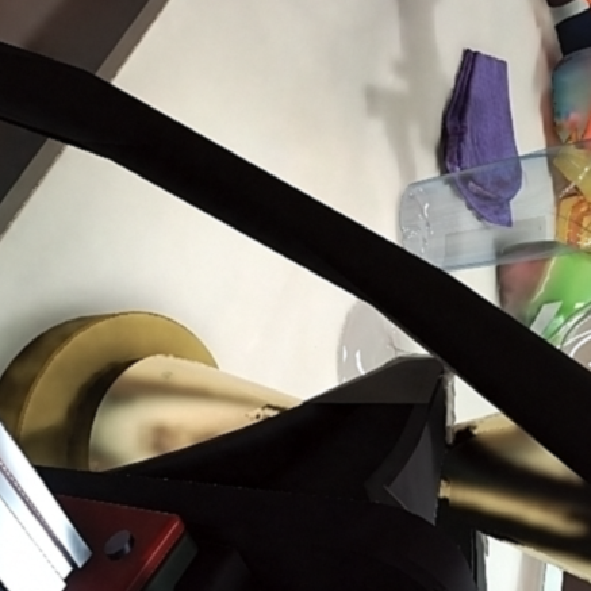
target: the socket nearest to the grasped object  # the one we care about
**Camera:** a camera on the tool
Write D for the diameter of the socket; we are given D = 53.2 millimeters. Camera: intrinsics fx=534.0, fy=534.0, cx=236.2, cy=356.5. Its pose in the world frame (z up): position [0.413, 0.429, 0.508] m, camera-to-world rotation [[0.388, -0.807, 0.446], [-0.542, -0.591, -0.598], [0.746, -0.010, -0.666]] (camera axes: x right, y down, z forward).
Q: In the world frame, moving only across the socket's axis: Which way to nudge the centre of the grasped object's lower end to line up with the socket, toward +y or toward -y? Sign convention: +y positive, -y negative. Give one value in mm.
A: -4
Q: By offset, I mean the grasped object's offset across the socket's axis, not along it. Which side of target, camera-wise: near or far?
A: Near.
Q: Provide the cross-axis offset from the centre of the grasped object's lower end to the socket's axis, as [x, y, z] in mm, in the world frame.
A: [1.4, -4.3, 0.0]
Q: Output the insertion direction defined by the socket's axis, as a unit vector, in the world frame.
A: [0.00, 0.00, -1.00]
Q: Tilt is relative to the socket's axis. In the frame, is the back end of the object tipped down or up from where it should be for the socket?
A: up
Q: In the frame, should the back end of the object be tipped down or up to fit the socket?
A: down
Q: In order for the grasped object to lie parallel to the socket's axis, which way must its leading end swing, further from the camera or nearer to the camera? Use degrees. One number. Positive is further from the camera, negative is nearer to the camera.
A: -1
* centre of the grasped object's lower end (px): [170, 447]
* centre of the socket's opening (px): [144, 444]
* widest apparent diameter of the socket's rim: 177 px
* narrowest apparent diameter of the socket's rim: 136 px
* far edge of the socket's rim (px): [204, 453]
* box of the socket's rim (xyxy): [67, 358, 205, 533]
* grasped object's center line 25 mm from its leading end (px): [235, 452]
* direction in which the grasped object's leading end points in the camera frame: [-0.74, 0.06, 0.67]
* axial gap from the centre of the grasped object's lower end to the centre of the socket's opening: 17 mm
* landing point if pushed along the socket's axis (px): [133, 441]
